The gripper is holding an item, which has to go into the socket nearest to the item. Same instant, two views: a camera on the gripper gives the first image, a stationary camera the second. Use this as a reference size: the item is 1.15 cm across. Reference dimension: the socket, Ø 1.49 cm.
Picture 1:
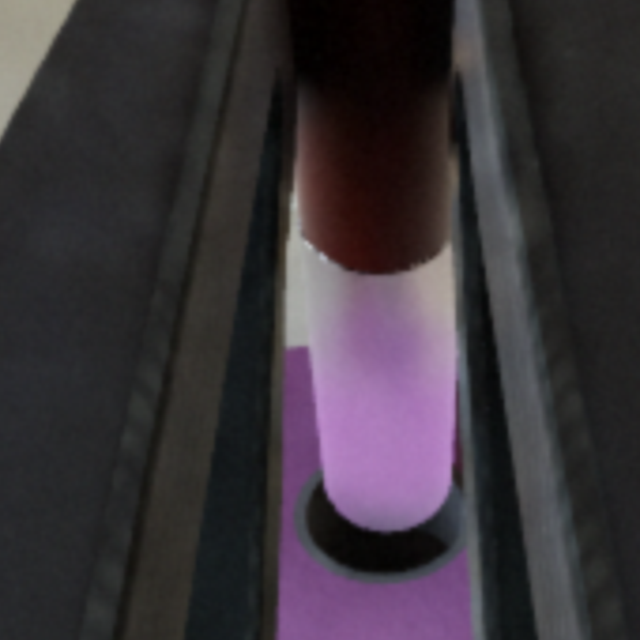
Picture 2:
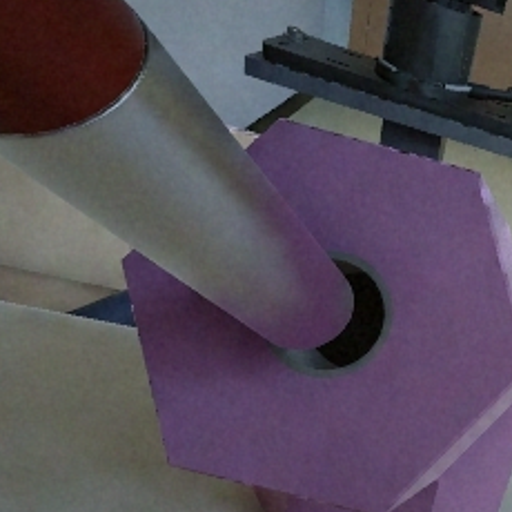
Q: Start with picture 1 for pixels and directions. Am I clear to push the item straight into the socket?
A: Not yet. Tilt the item's back end 15° away from the camera, pivoting on its leading end. Then push it straight in.
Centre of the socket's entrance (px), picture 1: [385, 512]
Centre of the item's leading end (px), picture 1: [387, 477]
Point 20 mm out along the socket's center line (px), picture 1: [376, 358]
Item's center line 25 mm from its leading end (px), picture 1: [383, 331]
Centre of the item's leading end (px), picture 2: [306, 307]
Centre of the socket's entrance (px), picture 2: [327, 313]
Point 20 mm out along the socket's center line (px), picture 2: [237, 293]
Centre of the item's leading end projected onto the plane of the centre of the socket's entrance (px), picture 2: [325, 311]
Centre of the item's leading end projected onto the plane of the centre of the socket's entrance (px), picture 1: [389, 513]
